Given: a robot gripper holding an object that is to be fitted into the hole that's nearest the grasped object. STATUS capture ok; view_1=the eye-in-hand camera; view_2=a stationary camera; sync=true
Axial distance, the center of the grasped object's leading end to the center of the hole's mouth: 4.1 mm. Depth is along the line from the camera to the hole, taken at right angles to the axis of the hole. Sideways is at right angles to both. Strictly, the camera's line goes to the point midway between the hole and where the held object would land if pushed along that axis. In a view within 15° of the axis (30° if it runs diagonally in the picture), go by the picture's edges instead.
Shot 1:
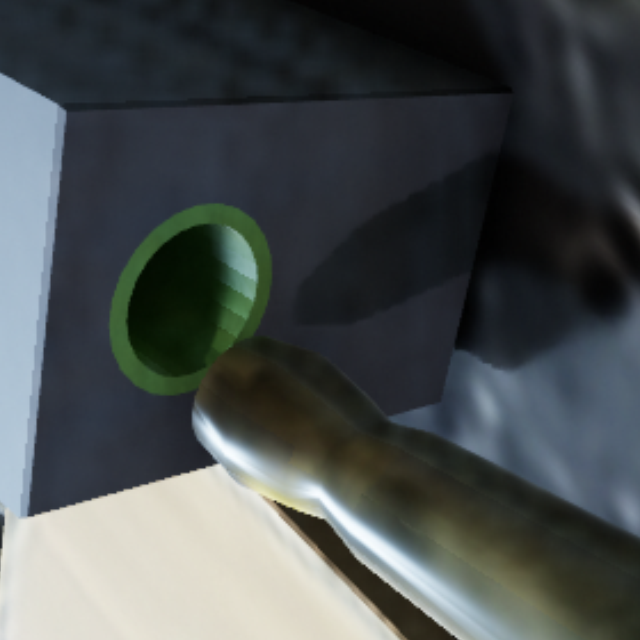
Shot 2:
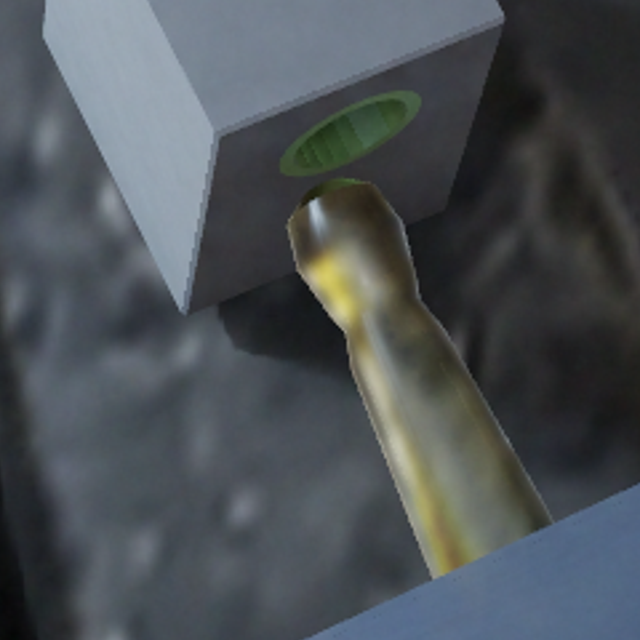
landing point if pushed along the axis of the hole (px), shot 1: [189, 359]
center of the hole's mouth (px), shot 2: [350, 134]
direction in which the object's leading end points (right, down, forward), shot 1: [-0.73, -0.44, 0.52]
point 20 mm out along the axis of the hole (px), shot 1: [382, 420]
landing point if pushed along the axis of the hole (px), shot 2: [305, 153]
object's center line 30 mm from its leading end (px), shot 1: [544, 595]
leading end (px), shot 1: [222, 381]

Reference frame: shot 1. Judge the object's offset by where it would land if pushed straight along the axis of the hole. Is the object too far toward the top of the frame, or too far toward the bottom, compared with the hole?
Too far toward the bottom

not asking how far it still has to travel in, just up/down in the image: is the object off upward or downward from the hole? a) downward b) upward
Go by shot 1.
a

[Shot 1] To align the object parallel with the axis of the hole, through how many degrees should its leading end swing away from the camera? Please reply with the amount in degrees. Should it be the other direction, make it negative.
4

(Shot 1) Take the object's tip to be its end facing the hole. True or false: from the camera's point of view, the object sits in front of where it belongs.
False
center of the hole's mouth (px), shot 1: [194, 301]
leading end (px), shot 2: [324, 188]
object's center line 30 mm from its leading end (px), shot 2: [450, 466]

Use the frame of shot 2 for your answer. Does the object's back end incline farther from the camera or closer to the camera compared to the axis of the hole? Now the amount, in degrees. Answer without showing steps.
farther, 3 deg

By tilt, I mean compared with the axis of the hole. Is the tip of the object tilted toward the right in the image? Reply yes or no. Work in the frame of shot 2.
yes

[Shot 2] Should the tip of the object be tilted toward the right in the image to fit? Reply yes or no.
no
